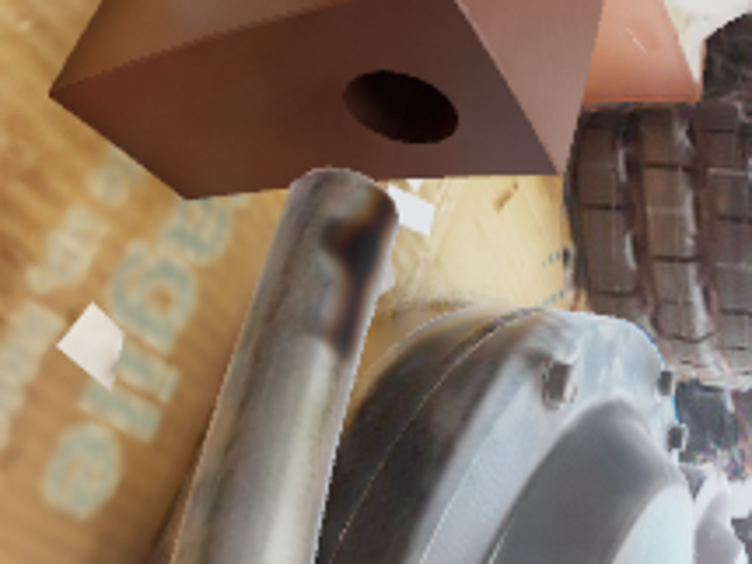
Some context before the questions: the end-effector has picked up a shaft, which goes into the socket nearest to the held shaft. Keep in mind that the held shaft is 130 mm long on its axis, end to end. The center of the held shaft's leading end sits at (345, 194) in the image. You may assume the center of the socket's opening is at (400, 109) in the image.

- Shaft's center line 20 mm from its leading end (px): (311, 328)
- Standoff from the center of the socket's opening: 15.8 mm
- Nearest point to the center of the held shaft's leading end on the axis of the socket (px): (365, 203)
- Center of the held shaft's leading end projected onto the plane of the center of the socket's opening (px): (382, 100)

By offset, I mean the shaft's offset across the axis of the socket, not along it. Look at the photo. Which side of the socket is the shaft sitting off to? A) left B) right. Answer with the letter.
A

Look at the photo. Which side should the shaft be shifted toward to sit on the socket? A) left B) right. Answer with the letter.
B

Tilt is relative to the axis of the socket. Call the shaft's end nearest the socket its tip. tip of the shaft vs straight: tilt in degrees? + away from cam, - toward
+10°

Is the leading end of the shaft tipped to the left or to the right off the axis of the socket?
Left

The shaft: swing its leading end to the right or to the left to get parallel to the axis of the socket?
Right
